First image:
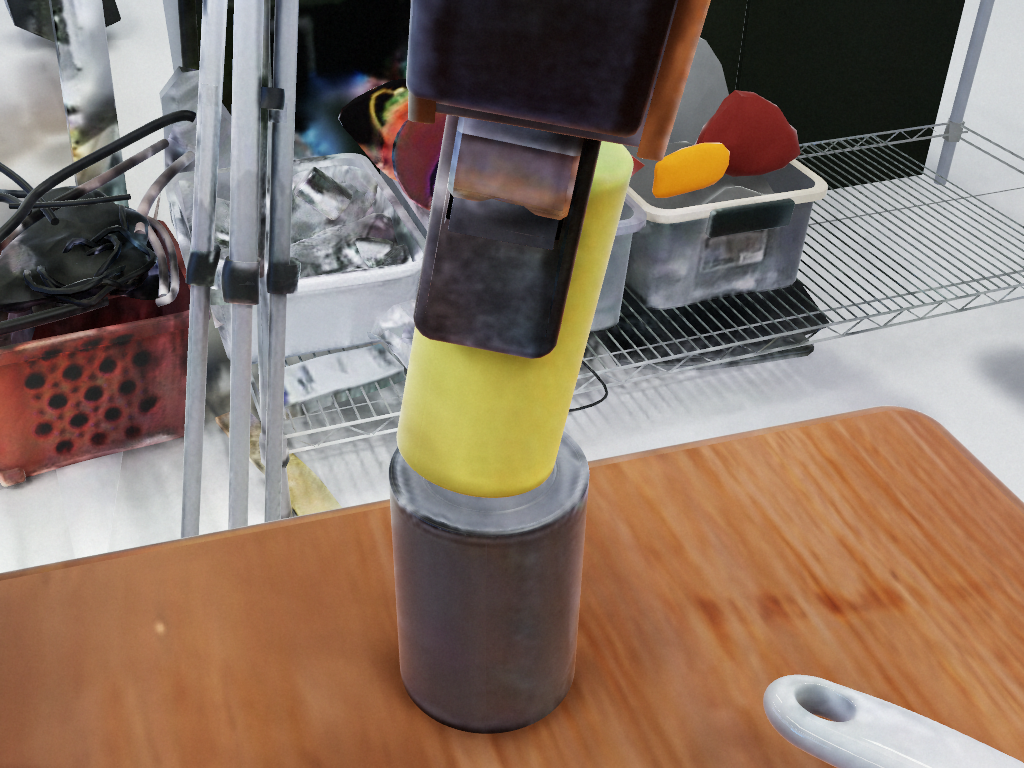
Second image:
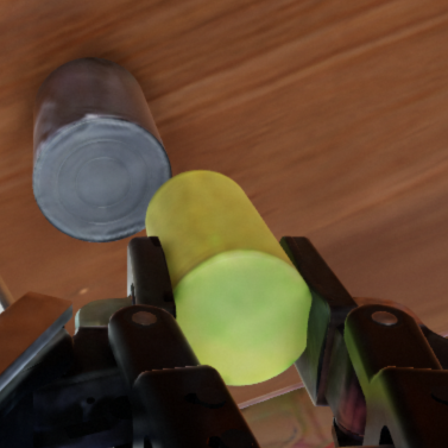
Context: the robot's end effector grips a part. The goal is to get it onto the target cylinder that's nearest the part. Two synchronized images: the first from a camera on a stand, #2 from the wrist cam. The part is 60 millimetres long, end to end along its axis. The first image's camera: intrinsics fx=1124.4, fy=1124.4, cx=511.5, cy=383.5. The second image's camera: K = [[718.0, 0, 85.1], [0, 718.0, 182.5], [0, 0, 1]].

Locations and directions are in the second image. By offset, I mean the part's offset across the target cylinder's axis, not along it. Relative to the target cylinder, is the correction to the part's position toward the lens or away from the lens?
Toward the lens

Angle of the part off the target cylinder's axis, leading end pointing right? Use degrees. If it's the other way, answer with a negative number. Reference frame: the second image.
1

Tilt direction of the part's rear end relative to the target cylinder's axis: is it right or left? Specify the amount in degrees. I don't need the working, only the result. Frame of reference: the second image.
left, 1°

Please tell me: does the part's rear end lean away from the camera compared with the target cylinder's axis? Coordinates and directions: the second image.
no

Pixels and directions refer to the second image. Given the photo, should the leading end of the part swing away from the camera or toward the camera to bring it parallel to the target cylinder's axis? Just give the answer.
toward

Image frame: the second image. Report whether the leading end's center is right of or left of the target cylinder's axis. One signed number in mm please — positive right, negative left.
23.7

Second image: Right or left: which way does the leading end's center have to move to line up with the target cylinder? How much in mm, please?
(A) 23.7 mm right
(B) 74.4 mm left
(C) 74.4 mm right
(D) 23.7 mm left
D
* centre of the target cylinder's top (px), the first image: [489, 467]
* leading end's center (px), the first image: [475, 449]
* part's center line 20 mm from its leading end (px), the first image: [495, 357]
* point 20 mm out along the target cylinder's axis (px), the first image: [489, 390]
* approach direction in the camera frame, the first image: [-0.02, 0.82, 0.57]
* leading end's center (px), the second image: [198, 219]
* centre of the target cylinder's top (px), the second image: [102, 183]
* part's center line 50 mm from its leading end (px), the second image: [231, 299]
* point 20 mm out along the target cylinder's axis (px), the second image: [108, 214]
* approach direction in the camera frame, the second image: [-0.06, -0.45, 0.89]
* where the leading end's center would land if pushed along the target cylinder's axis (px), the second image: [182, 181]
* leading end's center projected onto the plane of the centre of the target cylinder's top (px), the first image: [475, 545]

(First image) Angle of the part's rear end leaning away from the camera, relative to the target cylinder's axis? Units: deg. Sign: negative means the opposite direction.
3

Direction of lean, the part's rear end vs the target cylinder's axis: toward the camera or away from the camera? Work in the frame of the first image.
away
